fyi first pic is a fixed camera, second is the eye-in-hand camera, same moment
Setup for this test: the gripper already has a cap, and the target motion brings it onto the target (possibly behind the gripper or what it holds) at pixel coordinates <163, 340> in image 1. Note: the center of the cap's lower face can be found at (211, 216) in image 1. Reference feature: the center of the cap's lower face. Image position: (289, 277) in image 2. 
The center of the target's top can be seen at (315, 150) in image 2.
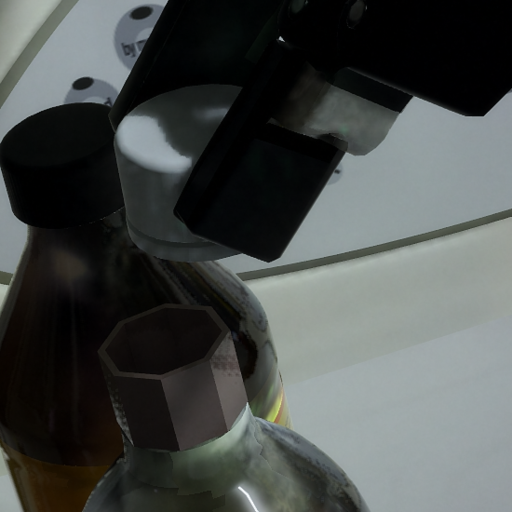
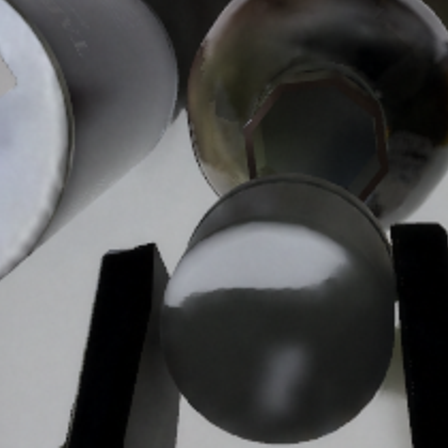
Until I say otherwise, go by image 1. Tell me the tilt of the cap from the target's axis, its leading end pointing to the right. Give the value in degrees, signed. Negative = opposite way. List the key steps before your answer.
Leading end at (211, 216)
20 mm back along its center line: (193, 123)
If it were straight, that would be at (188, 124)
The difference has a component of 5.2 px to the right
At about 5.57 px/mm, that's 5.2 / 5.57 = 0.9 mm
Its tail end leans asin(0.9 / 20) = 3° that way, so its leading end points to the left
Answer: -3
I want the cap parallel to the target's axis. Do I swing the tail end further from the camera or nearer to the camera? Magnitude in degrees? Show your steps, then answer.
Leading end at (211, 216)
20 mm back along its center line: (193, 123)
If it were straight, that would be at (188, 124)
The difference has a component of 0.4 px nearer to the camera
At about 2.69 px/mm, that's 0.4 / 2.69 = 0.1 mm
Its tail end leans asin(0.1 / 20) = 0° that way
Answer: 0°
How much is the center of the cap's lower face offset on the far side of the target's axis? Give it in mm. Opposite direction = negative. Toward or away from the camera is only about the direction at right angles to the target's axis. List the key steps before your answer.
Leading end at (211, 216), target at (163, 340)
Gap along the axis ≈ 24.6 mm
Pushed straight on, it lands at (238, 325)
Its miss has a component of 3.7 px nearer to the camera
Scale that way ≈ 2.91 px/mm
Offset = 3.7 / 2.91 = 1.3 mm
Answer: -1.3
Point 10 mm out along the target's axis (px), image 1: (151, 297)
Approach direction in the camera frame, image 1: [0.24, 0.82, 0.52]
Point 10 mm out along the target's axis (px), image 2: (313, 161)
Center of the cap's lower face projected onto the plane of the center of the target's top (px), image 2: (299, 232)
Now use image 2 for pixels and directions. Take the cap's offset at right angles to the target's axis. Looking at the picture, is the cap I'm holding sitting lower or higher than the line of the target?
lower
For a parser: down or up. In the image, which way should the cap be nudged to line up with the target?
up
